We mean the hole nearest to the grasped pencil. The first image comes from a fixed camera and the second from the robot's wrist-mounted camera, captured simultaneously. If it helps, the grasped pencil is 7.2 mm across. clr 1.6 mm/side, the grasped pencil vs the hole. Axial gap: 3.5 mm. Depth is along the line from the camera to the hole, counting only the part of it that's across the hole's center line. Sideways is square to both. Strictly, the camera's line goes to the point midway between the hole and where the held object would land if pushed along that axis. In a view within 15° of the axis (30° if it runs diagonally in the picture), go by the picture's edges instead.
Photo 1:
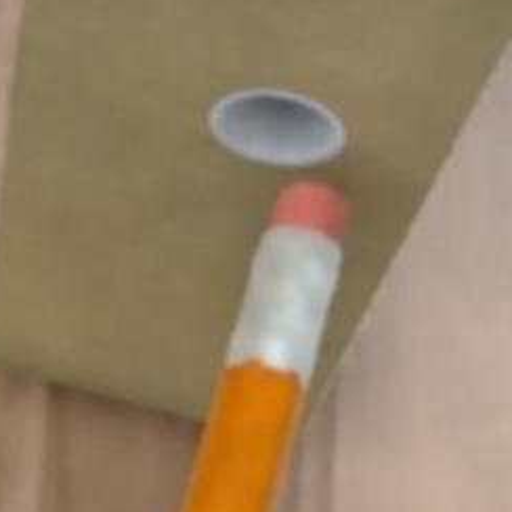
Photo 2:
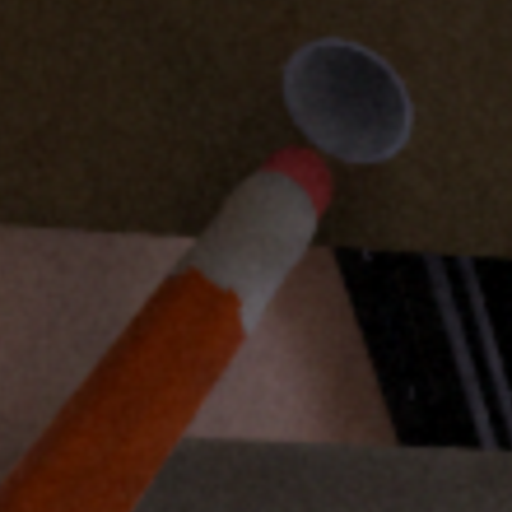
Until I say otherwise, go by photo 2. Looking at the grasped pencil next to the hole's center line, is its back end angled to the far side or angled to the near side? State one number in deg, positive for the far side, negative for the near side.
-2.7
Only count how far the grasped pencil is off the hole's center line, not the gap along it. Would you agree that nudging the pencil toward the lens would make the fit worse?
No
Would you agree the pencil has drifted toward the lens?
No
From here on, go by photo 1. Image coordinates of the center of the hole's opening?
(276, 129)
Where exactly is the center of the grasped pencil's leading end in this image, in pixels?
(314, 197)
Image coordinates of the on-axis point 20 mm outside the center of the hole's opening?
(227, 325)
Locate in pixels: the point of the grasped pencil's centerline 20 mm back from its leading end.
(261, 389)
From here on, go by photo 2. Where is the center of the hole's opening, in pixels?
(346, 101)
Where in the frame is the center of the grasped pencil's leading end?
(302, 174)
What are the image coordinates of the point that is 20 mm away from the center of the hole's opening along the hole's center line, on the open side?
(241, 241)
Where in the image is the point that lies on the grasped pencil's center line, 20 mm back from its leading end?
(196, 319)
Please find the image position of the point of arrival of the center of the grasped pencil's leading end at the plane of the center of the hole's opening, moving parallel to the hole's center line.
(319, 151)
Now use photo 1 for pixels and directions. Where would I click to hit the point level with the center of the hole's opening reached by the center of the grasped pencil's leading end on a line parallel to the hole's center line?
(322, 164)
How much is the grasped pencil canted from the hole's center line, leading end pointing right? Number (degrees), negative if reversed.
1.7
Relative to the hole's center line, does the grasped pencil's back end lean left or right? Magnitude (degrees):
Left, 1.7°
